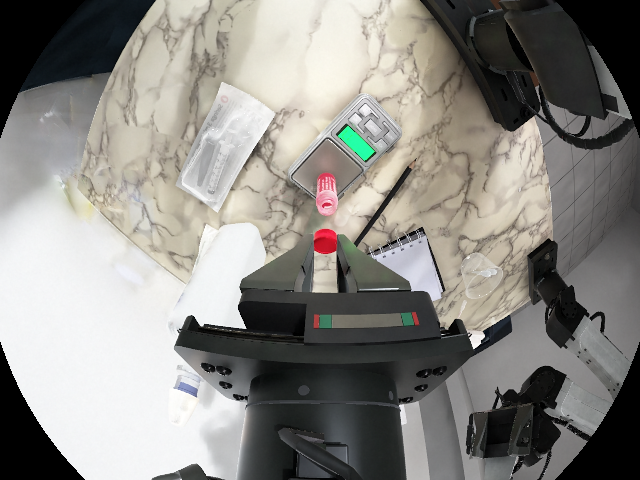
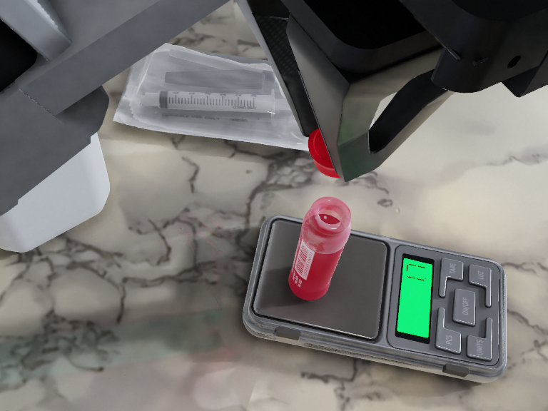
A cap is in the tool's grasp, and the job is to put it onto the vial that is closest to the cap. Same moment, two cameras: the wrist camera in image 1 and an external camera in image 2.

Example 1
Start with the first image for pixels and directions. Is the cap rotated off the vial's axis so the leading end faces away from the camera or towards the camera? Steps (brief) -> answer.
Leading end at [325, 236]
10 mm back along its center line: [325, 247]
If it were straight, that would be at [325, 244]
The difference has a component of 2.8 px away from the camera
At about 1.2 px/mm, that's 2.8 / 1.2 = 2.3 mm
Its rear end leans asin(2.3 / 10) = 13° that way, so its leading end points towards the camera
=> Towards

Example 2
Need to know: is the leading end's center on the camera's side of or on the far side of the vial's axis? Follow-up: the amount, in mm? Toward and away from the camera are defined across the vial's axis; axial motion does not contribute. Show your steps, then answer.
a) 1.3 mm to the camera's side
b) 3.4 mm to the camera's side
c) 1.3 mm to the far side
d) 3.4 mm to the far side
The first image: leading end at [325, 236], vial at [327, 207]
The second image: leading end at [337, 156], vial at [330, 212]
Let g be the gap along the axis, d the offset away from the first image's camera, and s the offset to the right in the first image
s ≈ -1.7 mm
In the first image it looks 19.6 mm out along the axis: 0.47 g + 0.88 d + 0.01 s = 19.6
In the second image it looks 18.1 mm out along the axis: 0.55 g - 0.64 d - 0.53 s = 18.1
Solving: g = 35.3 mm, d = 3.4 mm
=> d

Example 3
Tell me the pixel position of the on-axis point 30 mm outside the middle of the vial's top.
[327, 227]

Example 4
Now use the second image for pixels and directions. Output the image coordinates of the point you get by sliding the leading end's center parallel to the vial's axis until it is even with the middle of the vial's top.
[321, 213]

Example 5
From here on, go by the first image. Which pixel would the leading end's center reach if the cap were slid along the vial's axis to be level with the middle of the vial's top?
[325, 211]

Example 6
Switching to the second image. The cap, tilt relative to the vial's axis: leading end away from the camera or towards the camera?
Away

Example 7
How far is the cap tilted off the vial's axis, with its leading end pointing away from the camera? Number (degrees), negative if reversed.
+10

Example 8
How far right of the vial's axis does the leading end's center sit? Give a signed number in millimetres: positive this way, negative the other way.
-3.5

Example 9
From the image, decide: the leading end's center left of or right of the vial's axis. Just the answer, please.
Left
